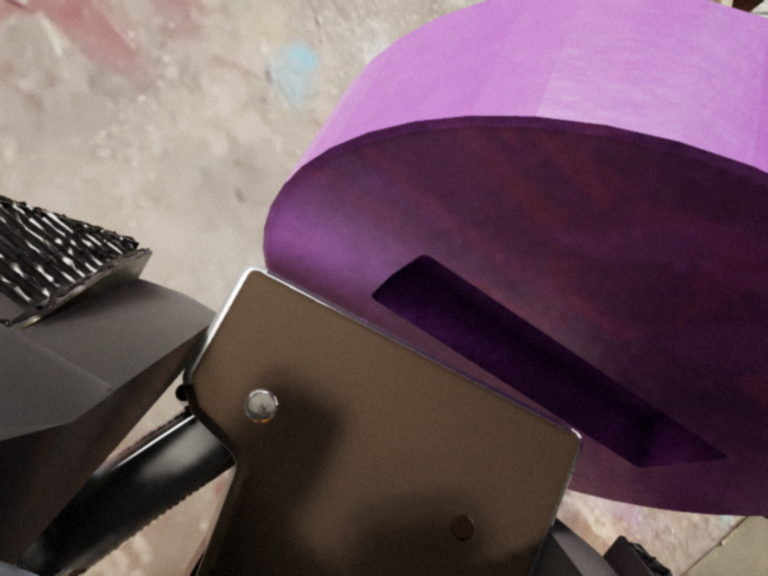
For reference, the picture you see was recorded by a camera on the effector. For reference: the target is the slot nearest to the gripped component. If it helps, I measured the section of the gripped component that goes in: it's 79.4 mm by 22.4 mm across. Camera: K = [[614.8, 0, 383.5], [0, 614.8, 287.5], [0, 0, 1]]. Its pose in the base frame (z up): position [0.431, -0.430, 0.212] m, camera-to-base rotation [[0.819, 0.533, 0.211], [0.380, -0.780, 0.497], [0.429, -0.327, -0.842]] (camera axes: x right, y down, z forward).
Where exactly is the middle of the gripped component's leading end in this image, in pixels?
(411, 351)

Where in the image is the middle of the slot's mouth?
(545, 375)

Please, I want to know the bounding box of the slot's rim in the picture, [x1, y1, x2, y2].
[367, 251, 731, 468]

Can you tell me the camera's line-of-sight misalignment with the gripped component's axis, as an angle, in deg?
74°

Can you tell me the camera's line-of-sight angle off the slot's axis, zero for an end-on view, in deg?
62°

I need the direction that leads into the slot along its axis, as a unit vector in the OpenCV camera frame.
[0.38, -0.78, 0.50]

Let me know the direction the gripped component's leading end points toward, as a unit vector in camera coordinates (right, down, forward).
[0.40, -0.85, 0.35]

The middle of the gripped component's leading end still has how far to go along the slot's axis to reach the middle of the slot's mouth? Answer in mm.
8.1 mm

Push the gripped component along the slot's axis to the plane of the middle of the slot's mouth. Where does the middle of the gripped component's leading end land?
(424, 321)

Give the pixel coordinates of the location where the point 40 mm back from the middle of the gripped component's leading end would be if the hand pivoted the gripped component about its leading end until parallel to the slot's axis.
(334, 530)

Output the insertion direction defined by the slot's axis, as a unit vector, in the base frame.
[0.00, 1.00, 0.00]

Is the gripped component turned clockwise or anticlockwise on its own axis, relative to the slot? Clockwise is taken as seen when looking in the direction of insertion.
anticlockwise

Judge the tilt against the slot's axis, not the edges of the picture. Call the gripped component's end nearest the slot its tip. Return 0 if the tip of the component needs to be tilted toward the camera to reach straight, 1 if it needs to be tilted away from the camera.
1

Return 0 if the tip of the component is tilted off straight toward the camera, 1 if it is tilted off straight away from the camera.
0

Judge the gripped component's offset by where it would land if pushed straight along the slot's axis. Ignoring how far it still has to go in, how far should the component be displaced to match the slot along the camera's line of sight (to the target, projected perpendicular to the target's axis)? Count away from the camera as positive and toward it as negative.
+4.0 mm

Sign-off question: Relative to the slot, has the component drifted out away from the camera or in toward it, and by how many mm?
In toward the camera, 4.0 mm

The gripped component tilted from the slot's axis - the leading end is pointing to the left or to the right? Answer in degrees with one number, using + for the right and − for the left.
1
